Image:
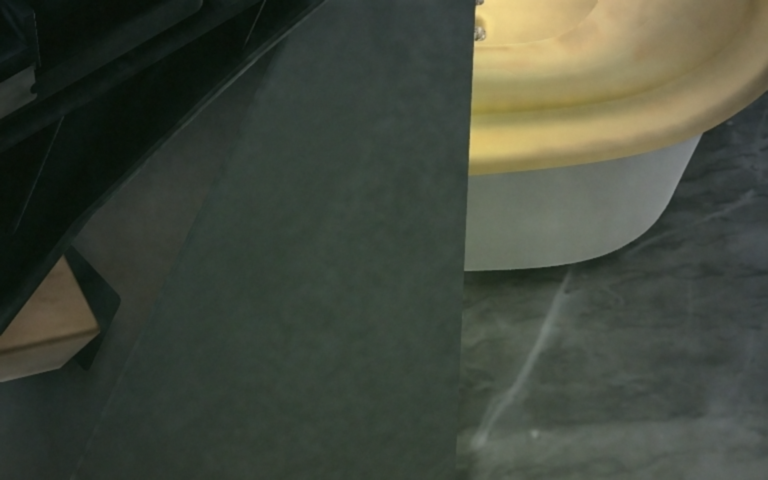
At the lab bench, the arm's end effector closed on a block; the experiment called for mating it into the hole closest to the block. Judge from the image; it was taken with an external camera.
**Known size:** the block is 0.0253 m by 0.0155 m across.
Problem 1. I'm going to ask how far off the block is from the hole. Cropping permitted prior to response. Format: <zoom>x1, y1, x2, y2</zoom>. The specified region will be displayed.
<zoom>0, 120, 310, 430</zoom>
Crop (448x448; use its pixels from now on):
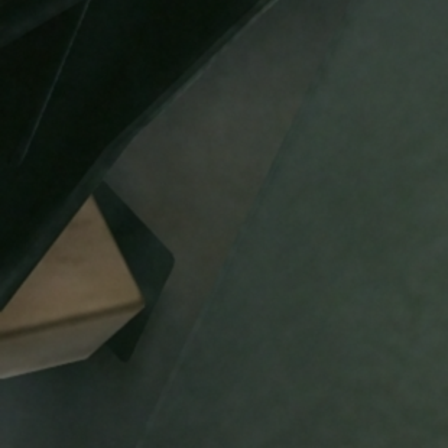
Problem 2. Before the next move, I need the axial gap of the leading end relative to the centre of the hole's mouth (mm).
2 mm
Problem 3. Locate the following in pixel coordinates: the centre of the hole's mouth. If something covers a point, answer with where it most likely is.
[92, 248]
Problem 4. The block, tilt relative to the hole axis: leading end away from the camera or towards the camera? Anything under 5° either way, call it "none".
none
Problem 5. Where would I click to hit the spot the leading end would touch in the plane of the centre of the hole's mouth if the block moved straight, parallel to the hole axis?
[90, 249]
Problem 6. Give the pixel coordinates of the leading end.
[78, 250]
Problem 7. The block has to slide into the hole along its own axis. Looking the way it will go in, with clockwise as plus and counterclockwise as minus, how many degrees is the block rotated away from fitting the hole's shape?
+23°
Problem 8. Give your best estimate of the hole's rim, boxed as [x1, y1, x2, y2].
[11, 133, 177, 366]
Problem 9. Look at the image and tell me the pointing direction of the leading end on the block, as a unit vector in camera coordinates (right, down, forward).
[0.64, -0.14, 0.76]
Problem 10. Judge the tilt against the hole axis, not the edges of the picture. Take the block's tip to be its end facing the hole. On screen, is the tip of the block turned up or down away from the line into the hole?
up
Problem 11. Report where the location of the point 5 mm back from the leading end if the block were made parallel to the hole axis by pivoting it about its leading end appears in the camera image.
[49, 253]
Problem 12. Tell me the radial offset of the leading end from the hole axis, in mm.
0 mm
